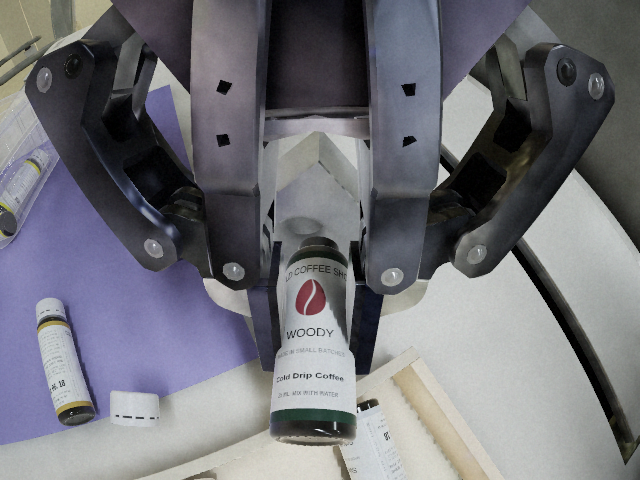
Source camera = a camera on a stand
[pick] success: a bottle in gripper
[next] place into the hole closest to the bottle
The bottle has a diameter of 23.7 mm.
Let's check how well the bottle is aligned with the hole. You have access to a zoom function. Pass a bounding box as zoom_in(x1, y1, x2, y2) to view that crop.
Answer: zoom_in(140, 140, 480, 480)
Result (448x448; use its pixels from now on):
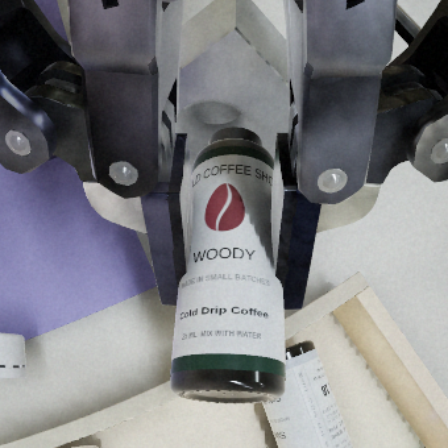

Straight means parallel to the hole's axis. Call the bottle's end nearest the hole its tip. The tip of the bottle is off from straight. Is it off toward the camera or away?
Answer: toward

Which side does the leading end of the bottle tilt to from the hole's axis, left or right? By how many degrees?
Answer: 1° right

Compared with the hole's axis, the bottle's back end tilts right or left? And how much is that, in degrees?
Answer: 1° left

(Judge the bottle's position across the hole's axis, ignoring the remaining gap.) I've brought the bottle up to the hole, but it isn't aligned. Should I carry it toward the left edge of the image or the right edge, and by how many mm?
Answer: The left edge, 7.6 mm

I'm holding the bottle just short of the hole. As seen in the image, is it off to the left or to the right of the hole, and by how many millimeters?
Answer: To the right, 7.6 mm

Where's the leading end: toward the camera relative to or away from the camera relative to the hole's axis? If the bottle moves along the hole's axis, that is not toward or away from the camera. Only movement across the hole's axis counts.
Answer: Toward

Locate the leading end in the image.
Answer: x=235, y=146

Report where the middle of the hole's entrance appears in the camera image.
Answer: x=211, y=129

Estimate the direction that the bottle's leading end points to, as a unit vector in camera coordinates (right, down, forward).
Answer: [0.02, -0.70, 0.71]

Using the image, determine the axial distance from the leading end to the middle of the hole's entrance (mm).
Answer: 13.2

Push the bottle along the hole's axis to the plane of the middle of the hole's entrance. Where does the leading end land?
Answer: x=235, y=118
